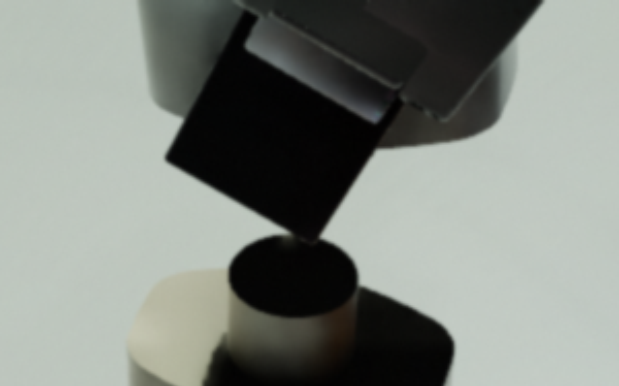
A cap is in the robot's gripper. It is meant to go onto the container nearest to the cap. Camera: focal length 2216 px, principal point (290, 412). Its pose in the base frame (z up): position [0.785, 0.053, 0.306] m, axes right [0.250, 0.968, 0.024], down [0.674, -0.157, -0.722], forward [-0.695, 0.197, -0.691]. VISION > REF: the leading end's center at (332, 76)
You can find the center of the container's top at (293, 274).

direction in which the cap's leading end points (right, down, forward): [0.07, 0.74, 0.67]
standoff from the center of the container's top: 35.3 mm
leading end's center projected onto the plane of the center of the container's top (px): (322, 290)

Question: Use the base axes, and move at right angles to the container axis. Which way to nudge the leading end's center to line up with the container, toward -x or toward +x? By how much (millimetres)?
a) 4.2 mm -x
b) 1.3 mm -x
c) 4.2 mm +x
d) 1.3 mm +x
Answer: a

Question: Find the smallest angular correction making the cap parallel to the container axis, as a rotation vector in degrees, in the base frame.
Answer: [-5, 3, 0]

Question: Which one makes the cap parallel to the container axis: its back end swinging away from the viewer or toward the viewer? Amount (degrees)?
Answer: toward, 1°

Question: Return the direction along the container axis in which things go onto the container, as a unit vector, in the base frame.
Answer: [0.00, 0.00, -1.00]

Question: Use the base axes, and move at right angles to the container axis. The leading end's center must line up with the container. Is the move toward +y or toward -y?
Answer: -y

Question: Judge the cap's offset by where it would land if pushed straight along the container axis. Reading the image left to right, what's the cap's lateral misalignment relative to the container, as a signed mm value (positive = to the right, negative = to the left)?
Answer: +4.1 mm

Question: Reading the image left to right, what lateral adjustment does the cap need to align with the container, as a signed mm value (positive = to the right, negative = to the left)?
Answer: -4.1 mm

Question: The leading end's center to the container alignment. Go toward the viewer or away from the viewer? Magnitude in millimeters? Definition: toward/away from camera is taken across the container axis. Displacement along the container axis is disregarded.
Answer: away, 3.2 mm

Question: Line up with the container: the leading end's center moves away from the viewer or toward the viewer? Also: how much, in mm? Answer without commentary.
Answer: away, 3.2 mm

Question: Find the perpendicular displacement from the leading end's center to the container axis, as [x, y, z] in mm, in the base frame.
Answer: [-4.2, -3.1, 0.0]

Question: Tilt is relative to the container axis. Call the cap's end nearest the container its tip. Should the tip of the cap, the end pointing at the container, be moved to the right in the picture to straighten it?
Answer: No

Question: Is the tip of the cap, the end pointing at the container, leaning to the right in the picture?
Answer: Yes
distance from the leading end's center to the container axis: 5.2 mm
